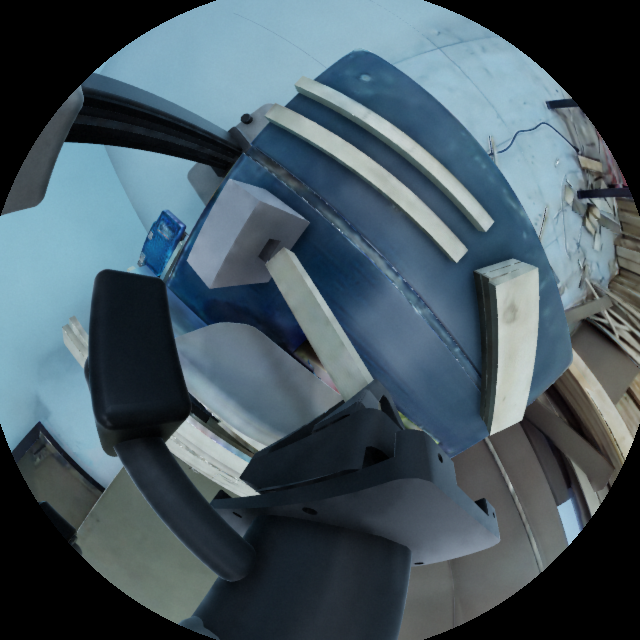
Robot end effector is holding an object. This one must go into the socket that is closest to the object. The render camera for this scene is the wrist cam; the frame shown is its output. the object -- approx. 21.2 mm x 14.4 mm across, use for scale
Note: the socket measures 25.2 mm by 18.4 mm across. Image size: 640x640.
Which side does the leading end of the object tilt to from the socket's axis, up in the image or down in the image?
Up
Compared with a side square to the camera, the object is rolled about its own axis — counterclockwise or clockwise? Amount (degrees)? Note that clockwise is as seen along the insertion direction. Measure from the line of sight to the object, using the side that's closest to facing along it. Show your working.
Across its leading end, its midline runs from (270, 267) to (288, 249)
Square to the camera, that would run from (268, 265) to (290, 251)
So it's rolled about 21° counterclockwise
Answer: Counterclockwise, 21°
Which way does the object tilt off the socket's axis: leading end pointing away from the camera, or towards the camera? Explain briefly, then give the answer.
If it were straight, the object would be seen about 64° from end-on
It's seen about 51° from end-on
Its rear end leans 64 - 51 = 13° towards the camera, so its leading end points away from the camera
Answer: Away
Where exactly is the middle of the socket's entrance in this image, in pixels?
(267, 251)
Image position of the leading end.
(279, 258)
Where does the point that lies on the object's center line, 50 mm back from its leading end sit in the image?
(308, 305)
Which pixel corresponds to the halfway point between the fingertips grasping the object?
(368, 394)
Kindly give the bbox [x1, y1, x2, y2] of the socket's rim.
[253, 238, 281, 263]
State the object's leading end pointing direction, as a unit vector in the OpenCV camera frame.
[-0.49, -0.80, 0.35]
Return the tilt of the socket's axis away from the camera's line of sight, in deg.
61°
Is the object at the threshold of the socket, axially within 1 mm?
No
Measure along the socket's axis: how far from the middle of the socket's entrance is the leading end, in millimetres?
15.2 mm
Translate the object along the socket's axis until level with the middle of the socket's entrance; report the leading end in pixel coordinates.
(267, 247)
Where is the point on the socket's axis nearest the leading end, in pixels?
(279, 262)
